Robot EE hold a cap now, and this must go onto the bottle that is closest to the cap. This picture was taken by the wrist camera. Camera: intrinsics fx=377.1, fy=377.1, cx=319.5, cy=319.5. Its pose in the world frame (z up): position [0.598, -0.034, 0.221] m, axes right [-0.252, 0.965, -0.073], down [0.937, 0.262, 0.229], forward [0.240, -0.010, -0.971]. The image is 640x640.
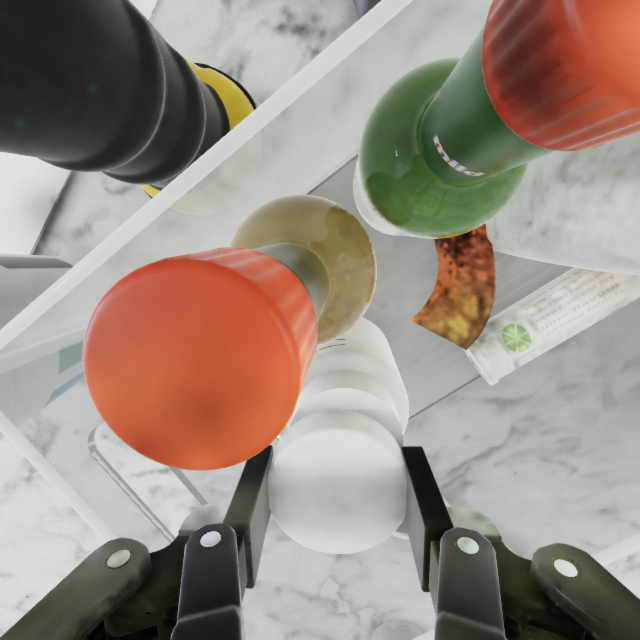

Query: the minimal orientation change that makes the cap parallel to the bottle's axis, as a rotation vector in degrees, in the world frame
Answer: [2, 1, 0]

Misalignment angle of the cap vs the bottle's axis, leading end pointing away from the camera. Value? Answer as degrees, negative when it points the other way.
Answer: 0

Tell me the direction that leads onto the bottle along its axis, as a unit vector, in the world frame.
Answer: [0.00, 0.00, -1.00]

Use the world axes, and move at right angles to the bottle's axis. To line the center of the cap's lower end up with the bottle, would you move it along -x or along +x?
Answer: -x

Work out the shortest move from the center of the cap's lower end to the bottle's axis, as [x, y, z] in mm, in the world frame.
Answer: [-10.5, -0.1, 0.0]

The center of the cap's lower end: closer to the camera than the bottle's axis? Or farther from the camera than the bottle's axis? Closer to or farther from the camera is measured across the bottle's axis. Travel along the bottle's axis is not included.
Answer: Farther

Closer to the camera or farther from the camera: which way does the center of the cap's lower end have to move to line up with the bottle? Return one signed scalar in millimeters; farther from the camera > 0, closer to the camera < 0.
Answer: -10.2

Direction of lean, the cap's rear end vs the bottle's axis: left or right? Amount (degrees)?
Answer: Right, 2°

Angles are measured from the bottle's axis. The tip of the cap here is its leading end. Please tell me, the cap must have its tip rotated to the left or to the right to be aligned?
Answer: To the right.

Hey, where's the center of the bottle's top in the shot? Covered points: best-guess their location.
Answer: (345, 441)

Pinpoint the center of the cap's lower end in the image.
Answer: (337, 469)

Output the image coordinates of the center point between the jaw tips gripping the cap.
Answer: (337, 467)

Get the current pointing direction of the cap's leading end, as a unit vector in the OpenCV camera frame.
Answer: [0.04, -0.22, 0.97]

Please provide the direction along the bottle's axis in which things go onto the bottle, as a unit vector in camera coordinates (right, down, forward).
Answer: [0.07, -0.23, 0.97]

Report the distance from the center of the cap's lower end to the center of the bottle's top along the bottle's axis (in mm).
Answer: 1.9 mm

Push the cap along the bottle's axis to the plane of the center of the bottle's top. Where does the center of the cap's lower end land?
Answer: (337, 466)
